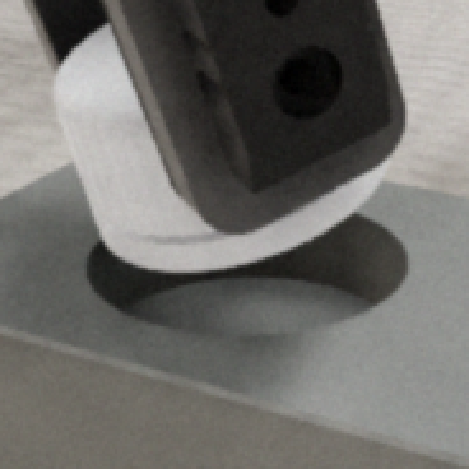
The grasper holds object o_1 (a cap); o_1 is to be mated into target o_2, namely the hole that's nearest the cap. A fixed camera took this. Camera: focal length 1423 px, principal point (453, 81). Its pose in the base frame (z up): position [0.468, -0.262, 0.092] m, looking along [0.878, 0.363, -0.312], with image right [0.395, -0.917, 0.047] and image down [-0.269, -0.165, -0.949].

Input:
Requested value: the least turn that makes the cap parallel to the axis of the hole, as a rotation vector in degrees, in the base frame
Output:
[10, 14, 0]

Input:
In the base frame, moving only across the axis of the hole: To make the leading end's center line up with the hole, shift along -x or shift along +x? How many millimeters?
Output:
0.2 mm +x

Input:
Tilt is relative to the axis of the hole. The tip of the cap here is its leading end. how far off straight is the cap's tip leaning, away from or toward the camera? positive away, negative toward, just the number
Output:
+7.1°

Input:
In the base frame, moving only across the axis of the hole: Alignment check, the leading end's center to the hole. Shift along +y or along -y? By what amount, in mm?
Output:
0.4 mm -y

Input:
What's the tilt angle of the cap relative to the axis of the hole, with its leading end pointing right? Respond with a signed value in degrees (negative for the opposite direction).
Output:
15.5

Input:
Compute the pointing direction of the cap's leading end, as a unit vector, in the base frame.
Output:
[0.24, -0.17, -0.96]
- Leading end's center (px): (246, 184)
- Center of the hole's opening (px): (250, 258)
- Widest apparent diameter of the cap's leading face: 302 px
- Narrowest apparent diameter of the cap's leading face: 141 px
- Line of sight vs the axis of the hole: 64.6 degrees
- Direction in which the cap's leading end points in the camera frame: [0.20, 0.87, 0.45]
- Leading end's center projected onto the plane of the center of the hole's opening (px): (245, 258)
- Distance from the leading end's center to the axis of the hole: 0.4 mm
